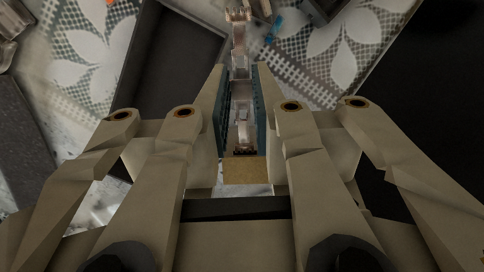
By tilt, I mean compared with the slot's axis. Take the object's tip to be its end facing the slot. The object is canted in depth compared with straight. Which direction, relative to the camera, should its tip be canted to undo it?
Toward the camera

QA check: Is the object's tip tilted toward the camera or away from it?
The tip is tilted 7° away from the camera.

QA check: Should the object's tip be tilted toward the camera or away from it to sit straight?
The tip should be tilted 7° toward the camera.
